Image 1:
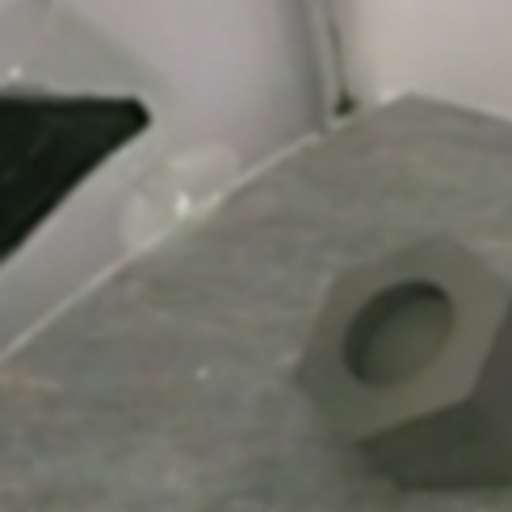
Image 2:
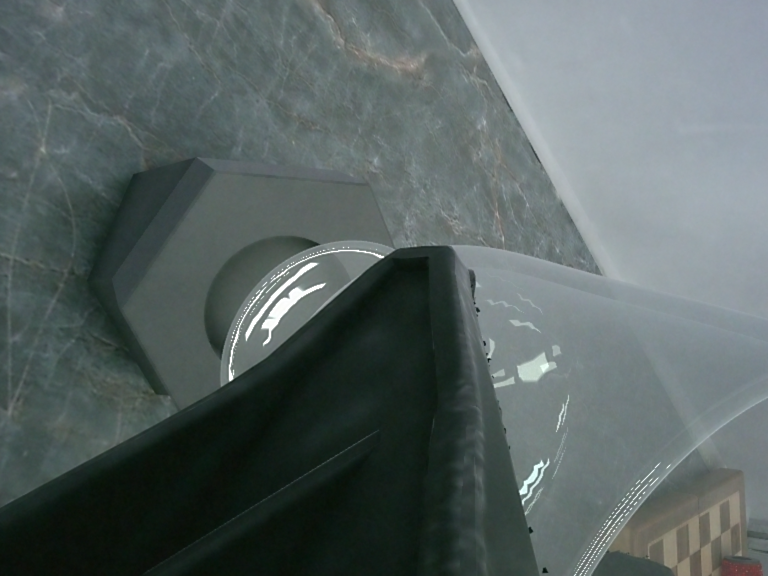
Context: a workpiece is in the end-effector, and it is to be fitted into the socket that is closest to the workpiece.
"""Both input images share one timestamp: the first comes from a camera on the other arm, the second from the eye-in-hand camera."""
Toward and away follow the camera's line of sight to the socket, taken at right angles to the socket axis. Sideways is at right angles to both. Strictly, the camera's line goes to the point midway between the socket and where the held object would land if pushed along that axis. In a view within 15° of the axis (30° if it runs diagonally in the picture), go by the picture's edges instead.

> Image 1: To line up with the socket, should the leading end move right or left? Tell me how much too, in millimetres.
right, 3.5 mm

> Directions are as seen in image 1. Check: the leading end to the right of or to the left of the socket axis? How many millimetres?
left, 3.5 mm

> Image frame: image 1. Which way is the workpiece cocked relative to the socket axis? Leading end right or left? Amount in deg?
left, 5 deg

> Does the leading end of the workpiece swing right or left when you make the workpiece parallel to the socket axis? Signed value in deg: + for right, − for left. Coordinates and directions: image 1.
+5

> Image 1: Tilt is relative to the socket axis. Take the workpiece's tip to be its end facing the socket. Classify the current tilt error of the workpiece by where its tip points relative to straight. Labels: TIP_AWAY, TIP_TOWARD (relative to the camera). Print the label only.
TIP_TOWARD

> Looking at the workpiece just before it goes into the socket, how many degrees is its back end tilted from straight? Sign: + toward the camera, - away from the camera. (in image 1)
-2°

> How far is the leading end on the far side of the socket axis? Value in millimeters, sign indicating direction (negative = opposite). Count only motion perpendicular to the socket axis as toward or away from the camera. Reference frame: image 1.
+32.4

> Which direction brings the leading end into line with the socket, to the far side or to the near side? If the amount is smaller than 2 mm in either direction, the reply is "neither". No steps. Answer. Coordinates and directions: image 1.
near side
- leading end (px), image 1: (182, 199)
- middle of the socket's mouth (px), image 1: (396, 332)
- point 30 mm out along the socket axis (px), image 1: (360, 306)
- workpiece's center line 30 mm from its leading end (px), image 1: (134, 164)
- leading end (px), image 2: (341, 363)
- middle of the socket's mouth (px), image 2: (282, 311)
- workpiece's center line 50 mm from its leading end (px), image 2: (453, 444)
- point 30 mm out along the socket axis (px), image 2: (303, 335)
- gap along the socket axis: 123.7 mm
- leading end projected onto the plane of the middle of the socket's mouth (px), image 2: (233, 246)
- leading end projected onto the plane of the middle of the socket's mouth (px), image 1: (353, 310)

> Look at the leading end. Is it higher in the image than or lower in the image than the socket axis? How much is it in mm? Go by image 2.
higher, 27.5 mm

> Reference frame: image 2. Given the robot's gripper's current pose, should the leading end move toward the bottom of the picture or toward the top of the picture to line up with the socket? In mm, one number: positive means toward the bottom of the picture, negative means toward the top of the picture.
+27.5

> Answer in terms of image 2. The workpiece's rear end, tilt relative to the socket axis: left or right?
right

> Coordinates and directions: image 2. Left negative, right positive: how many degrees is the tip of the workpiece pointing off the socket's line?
-3°

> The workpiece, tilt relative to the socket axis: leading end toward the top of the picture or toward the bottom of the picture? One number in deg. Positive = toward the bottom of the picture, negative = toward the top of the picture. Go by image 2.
+4

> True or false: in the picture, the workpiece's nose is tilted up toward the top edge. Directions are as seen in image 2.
False
